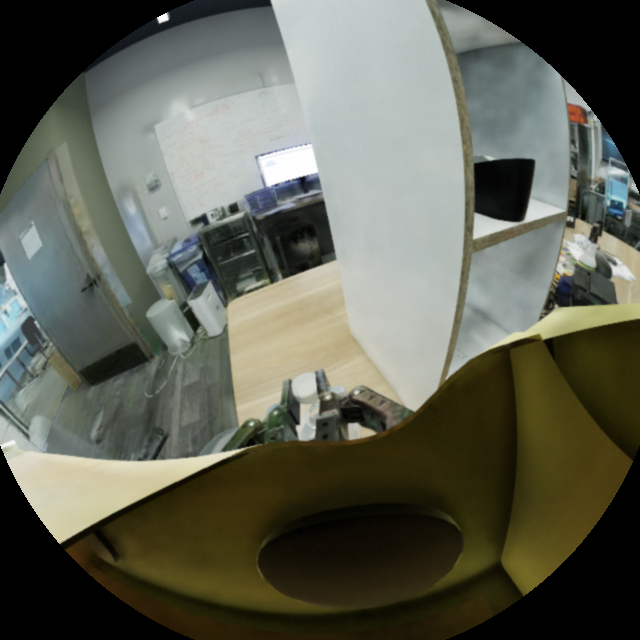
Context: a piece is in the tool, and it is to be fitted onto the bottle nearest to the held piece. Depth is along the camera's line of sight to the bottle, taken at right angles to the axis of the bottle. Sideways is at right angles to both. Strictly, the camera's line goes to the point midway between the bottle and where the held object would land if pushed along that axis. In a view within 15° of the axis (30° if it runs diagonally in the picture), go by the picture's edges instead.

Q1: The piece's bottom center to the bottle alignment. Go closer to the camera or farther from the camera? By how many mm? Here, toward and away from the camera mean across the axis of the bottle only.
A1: closer, 4.4 mm

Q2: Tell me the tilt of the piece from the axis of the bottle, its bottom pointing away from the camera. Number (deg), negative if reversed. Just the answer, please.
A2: -3

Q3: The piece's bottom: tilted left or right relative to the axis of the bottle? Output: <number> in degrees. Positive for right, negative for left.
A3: 5
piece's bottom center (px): [309, 391]
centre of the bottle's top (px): [318, 409]
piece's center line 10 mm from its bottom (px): [305, 384]
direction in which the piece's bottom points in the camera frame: [0.31, 0.76, 0.57]
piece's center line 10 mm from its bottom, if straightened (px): [306, 384]
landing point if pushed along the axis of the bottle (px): [315, 406]
